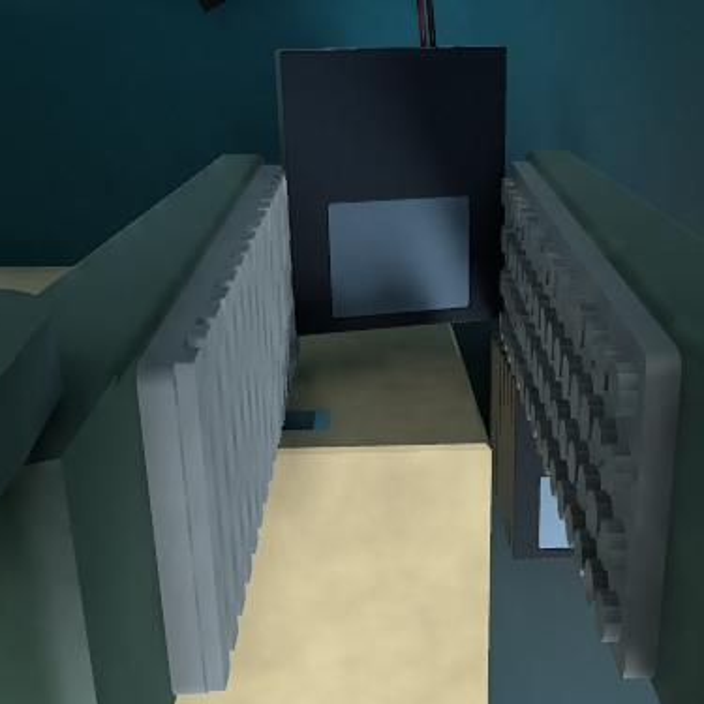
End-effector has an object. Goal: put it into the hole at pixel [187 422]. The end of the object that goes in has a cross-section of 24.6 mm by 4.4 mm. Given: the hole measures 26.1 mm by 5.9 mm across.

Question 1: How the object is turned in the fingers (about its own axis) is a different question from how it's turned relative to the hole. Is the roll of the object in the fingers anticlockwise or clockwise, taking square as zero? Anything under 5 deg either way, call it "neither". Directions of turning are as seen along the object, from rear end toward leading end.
anticlockwise
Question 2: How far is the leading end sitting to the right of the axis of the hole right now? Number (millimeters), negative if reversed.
23
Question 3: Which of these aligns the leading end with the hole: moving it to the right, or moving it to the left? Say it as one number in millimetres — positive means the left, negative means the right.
23
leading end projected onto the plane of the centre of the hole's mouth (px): [398, 373]
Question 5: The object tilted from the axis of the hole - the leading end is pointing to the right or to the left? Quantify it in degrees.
1 deg right
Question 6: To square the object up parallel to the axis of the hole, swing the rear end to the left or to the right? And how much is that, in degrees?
1 deg right
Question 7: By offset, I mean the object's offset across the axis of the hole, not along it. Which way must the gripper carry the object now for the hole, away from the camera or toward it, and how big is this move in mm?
Toward the camera, 15 mm.
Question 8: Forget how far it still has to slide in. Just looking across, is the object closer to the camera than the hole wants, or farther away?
farther away
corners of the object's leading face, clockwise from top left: [290, 326], [491, 309], [503, 318], [296, 336]
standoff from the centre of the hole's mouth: 6 mm
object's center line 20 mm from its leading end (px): [393, 147]
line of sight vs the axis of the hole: 71 deg
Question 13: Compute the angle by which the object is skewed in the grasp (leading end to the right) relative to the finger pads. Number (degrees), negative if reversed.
0
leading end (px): [398, 322]
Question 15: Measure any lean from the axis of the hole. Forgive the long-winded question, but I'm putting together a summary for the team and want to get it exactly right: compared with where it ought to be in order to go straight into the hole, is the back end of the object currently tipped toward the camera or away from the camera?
Toward
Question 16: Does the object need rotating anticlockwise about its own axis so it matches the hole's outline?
no
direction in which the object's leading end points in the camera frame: [0.01, 0.94, 0.34]
